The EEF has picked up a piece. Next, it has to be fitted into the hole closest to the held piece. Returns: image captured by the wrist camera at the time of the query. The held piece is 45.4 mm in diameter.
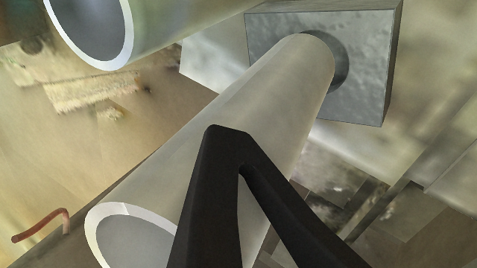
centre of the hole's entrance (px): [314, 64]
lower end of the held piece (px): [300, 67]
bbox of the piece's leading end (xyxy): [268, 33, 335, 98]
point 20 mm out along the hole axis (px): [303, 75]
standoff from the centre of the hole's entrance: 7 mm
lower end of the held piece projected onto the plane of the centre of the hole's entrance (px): [303, 64]

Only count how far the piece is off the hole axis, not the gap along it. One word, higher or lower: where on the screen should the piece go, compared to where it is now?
higher

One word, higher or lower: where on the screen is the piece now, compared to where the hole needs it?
lower

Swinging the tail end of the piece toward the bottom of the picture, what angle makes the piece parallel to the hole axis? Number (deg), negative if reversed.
4

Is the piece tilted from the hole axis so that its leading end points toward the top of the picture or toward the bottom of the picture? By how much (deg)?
4° down

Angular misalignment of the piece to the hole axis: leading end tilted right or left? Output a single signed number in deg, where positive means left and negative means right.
7

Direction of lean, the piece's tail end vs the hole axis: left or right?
right
